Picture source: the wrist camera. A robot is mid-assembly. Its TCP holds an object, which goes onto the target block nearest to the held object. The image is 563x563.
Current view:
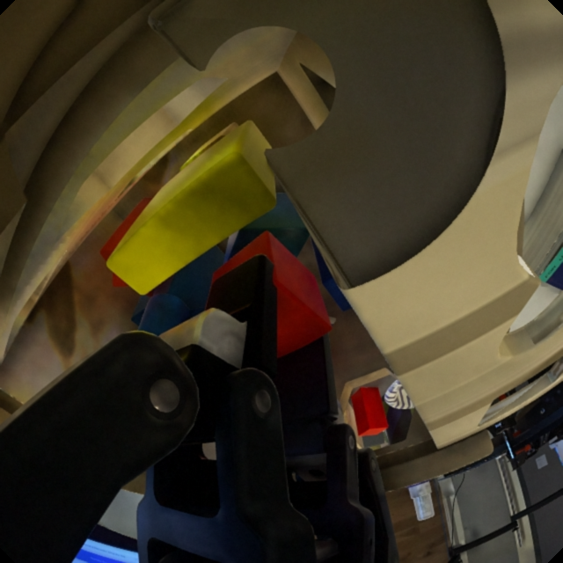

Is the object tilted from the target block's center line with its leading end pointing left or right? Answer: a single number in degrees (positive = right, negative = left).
0.7
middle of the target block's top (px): (263, 256)
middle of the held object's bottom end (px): (263, 274)
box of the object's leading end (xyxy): [211, 228, 315, 309]
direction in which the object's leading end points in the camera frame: [-0.04, -0.66, 0.75]
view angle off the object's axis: 39.8°
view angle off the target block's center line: 35.5°
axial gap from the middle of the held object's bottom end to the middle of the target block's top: 12.9 mm
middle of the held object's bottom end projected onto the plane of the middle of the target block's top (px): (263, 255)
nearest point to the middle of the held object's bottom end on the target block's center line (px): (263, 274)
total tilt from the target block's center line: 0.8°
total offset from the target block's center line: 0.3 mm
